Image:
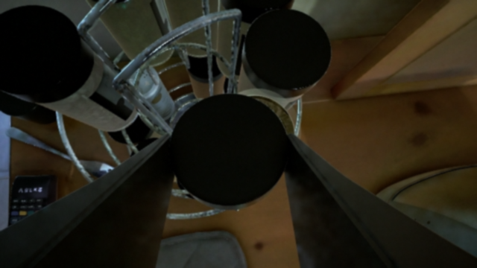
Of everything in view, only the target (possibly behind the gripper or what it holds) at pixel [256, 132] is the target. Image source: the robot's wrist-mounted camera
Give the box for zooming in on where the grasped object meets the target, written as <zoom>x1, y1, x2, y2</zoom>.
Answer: <zoom>120, 18, 370, 268</zoom>
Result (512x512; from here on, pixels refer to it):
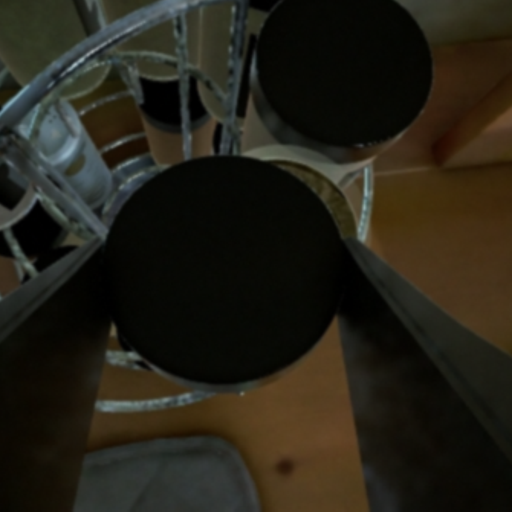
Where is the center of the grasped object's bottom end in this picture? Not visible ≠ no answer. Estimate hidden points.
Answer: (225, 279)
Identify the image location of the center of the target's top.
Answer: (279, 234)
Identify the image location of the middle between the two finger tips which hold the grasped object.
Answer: (218, 250)
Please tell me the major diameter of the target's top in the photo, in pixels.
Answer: 159 px
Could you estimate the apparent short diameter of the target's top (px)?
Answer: 153 px
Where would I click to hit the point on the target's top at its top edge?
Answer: (278, 158)
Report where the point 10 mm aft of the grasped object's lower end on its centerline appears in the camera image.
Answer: (223, 261)
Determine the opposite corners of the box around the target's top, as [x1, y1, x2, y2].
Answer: [200, 159, 357, 314]
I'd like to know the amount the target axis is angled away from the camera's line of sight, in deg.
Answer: 14.5 deg
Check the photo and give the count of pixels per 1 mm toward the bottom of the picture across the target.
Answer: 4.0
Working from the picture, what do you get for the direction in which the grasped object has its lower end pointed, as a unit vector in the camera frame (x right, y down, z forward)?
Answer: [0.00, 0.41, 0.91]
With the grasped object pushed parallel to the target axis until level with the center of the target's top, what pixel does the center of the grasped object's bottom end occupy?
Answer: (222, 286)
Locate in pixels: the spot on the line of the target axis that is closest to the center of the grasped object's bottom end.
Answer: (291, 219)
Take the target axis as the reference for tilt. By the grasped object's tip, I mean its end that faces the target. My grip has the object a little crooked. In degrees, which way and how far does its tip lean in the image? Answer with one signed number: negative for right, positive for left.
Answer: -4.4°
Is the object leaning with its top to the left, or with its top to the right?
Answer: Top to the left
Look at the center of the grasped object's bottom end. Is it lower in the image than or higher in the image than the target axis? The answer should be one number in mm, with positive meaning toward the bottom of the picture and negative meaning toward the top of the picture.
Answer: 13
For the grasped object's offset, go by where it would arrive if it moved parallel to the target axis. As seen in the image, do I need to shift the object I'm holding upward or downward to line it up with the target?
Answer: upward
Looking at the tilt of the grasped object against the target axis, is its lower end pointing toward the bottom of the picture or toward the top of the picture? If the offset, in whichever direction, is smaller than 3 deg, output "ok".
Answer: down
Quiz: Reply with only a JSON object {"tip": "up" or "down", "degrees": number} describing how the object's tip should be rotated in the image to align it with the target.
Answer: {"tip": "up", "degrees": 13.3}
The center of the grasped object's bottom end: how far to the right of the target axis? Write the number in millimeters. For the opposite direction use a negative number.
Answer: -14
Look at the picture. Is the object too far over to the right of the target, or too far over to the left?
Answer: left
